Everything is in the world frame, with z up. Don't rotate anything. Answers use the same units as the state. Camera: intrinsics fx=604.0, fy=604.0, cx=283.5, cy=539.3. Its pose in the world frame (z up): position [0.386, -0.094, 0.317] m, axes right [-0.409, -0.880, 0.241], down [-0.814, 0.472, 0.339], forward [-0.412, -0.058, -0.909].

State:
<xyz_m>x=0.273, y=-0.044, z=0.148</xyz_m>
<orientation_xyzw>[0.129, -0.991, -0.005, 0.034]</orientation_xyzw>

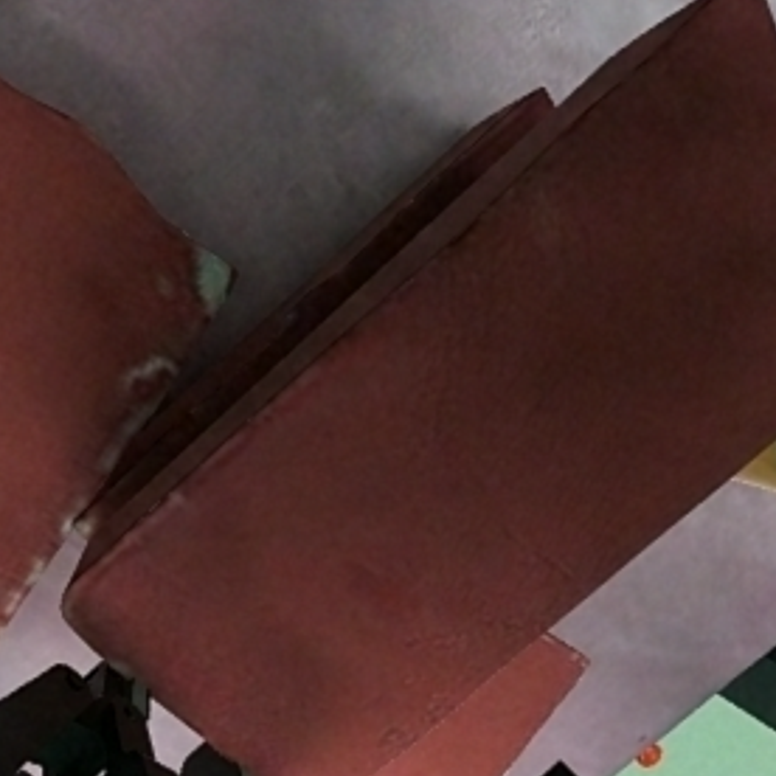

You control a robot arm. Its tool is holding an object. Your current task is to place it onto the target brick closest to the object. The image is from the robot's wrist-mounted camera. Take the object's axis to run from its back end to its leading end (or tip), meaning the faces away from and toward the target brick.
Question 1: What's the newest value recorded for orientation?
[0.129, -0.991, -0.005, 0.034]

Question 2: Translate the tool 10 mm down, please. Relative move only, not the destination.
x=0.000, y=0.000, z=-0.010
